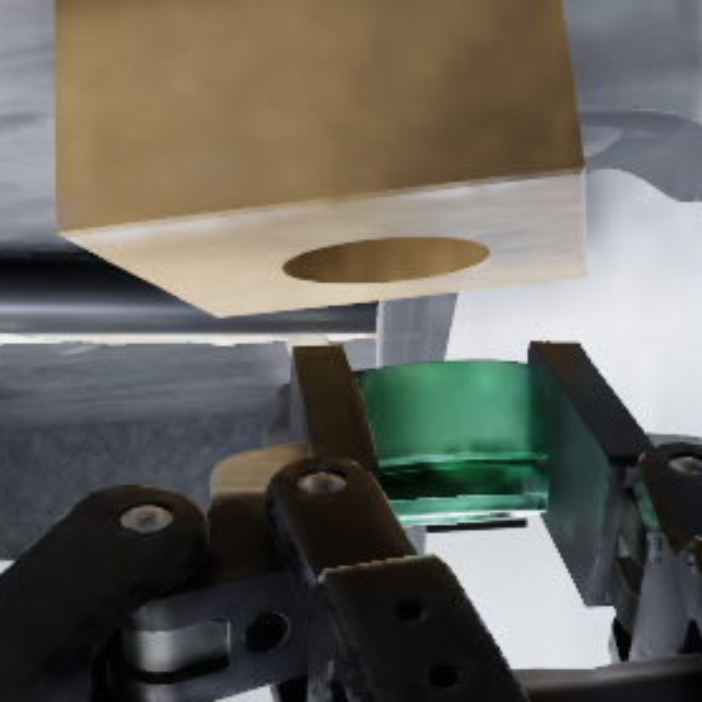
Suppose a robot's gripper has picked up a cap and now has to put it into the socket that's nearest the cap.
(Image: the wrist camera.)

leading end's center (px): (436, 378)
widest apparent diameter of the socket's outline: 209 px
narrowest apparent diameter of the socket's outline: 44 px

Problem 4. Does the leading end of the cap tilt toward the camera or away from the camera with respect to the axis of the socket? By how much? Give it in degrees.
3 deg away

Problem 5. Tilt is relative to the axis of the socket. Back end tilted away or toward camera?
toward
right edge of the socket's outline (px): (490, 253)
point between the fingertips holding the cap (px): (432, 407)

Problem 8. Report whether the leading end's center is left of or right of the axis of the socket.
right

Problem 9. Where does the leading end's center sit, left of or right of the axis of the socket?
right
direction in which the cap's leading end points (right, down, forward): [-0.03, -0.97, 0.25]
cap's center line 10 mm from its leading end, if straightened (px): (442, 449)
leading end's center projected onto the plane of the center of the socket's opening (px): (424, 235)
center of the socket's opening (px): (386, 262)

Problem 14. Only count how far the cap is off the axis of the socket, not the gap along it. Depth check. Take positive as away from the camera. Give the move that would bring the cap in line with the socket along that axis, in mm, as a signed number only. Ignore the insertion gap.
+16

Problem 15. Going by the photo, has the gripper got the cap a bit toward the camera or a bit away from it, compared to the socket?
A bit toward the camera, 16 mm.

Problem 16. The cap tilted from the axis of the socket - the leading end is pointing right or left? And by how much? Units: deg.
1 deg right
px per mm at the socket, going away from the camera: 1.3
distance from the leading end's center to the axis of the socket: 17 mm
